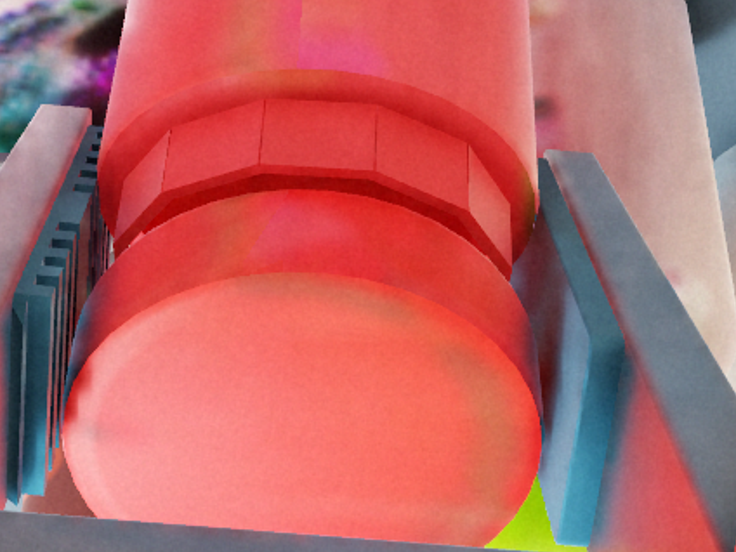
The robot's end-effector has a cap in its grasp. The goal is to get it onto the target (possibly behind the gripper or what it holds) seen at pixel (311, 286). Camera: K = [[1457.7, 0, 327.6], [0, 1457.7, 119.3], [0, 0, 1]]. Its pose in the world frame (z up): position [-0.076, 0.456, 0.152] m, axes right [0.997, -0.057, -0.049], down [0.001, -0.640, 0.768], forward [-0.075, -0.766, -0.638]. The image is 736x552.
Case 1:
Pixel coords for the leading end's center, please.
[305, 366]
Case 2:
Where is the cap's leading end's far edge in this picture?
[296, 517]
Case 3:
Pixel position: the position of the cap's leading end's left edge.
[74, 353]
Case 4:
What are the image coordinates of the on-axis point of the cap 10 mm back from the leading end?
[302, 439]
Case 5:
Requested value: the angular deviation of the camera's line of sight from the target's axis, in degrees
57°
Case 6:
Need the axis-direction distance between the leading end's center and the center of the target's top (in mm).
6.5 mm
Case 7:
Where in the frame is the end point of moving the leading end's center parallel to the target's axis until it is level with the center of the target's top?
[309, 312]
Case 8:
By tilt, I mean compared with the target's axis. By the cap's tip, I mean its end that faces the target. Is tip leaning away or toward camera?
away
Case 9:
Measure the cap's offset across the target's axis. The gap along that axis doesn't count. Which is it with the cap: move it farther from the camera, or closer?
Move it closer to the camera, 5.0 mm.
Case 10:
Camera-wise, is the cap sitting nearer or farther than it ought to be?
farther
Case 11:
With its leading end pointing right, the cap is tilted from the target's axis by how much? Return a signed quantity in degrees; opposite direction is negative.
-1
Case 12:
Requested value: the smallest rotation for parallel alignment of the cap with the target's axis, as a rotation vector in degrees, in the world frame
[15, -3, 0]
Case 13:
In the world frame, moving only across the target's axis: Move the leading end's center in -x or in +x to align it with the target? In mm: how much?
+x, 0.5 mm
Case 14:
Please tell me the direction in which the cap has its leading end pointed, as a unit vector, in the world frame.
[-0.04, -0.26, -0.97]
